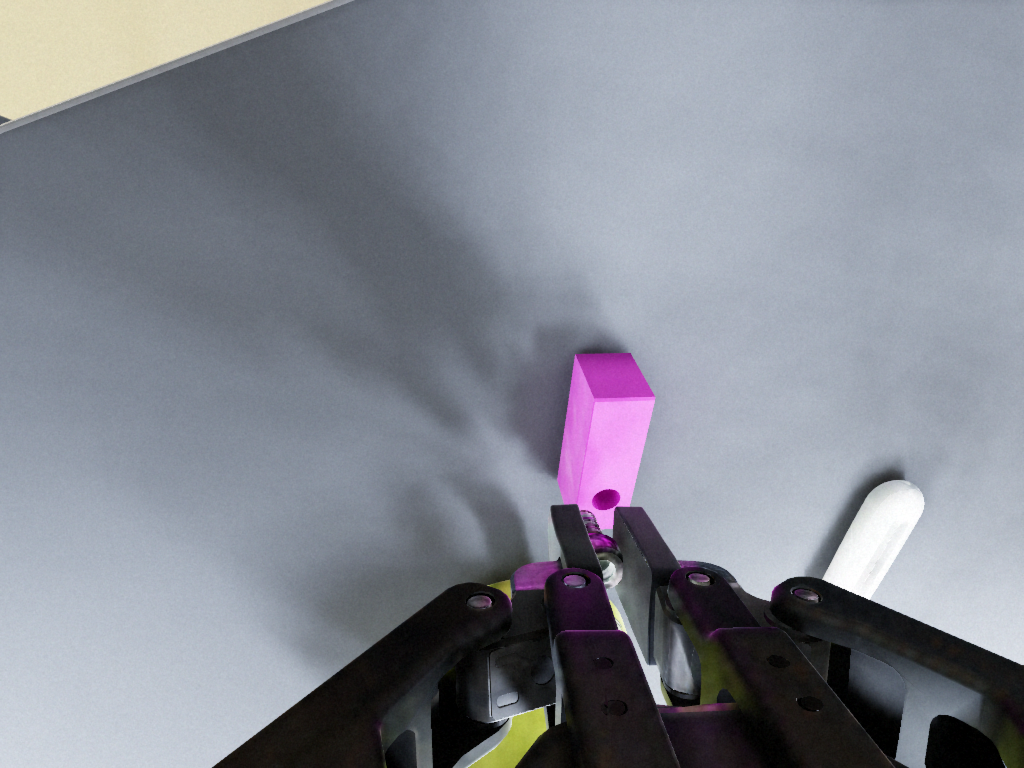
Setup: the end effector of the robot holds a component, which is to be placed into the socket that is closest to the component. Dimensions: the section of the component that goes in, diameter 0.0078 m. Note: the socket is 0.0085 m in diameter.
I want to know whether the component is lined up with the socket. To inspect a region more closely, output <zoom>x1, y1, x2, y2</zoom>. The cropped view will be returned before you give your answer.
<zoom>500, 440, 640, 580</zoom>
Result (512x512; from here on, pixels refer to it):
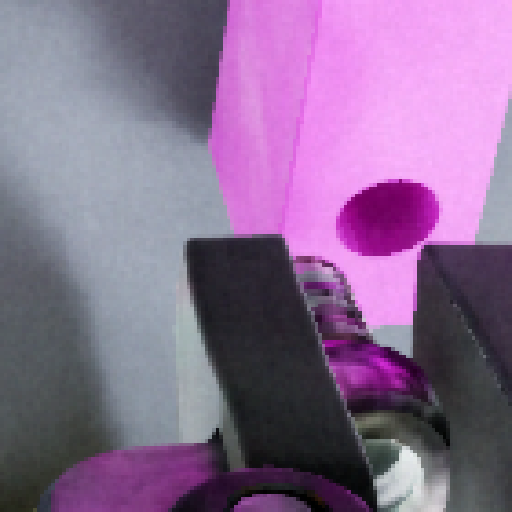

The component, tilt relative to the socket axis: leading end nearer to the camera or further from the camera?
Further

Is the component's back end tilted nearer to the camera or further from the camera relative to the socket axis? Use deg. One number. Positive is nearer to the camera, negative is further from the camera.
+17

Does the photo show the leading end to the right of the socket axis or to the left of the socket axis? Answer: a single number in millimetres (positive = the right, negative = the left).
-8

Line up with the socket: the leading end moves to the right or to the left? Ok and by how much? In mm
Right, 8 mm

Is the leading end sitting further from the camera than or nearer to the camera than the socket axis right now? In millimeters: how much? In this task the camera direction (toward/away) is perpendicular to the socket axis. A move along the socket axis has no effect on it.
0 mm

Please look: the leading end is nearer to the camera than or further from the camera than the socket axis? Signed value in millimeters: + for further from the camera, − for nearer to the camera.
0
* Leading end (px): (302, 300)
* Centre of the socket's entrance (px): (388, 218)
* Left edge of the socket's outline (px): (336, 235)
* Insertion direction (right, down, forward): [-0.14, -0.56, 0.81]
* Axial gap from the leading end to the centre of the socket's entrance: 5 mm
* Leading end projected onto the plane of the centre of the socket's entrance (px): (287, 253)
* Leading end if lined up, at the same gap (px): (405, 265)
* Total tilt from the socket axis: 17°
